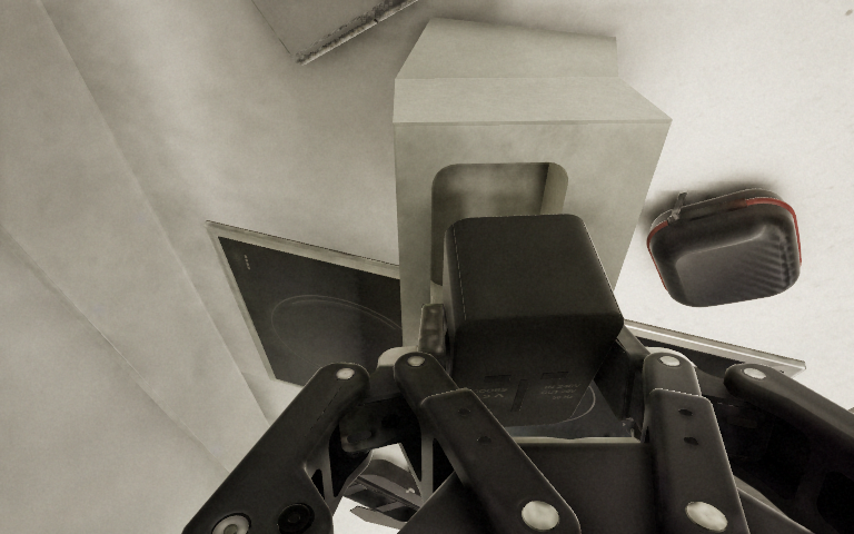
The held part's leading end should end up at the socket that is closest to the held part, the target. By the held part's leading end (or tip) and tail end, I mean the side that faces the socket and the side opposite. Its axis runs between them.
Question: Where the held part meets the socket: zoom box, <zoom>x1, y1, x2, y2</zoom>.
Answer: <zoom>350, 150, 710, 510</zoom>
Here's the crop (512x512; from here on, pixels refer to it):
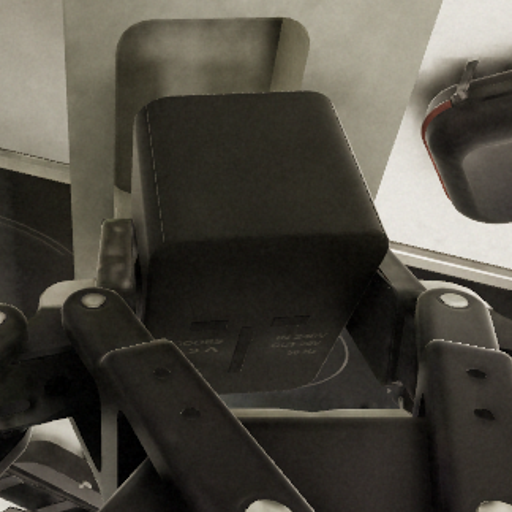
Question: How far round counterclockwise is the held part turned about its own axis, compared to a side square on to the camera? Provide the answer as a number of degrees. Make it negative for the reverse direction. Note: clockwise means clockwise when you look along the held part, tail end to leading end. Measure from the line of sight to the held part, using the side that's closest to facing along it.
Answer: -14
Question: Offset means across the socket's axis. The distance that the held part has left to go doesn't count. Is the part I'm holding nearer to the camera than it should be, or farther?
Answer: It's farther than it should be.
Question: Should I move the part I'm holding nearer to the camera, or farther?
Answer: I should move it nearer.
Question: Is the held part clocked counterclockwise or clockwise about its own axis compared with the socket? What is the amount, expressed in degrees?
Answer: 1° counterclockwise
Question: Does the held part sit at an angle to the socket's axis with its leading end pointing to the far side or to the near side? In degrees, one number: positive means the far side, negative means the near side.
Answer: -10
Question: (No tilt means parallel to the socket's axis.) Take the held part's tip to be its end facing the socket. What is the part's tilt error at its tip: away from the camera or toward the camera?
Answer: The tip is off by 10° toward the camera.
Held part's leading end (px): (217, 194)
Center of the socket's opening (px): (202, 145)
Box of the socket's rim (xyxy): [113, 16, 316, 244]
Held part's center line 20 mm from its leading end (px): (231, 256)
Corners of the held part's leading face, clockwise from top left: (134, 95), (341, 87), (277, 266), (127, 273)
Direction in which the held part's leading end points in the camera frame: [-0.05, -0.75, 0.66]
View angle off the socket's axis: 38°
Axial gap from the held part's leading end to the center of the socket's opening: 13 mm
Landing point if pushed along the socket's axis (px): (210, 166)
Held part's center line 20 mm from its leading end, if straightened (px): (231, 247)
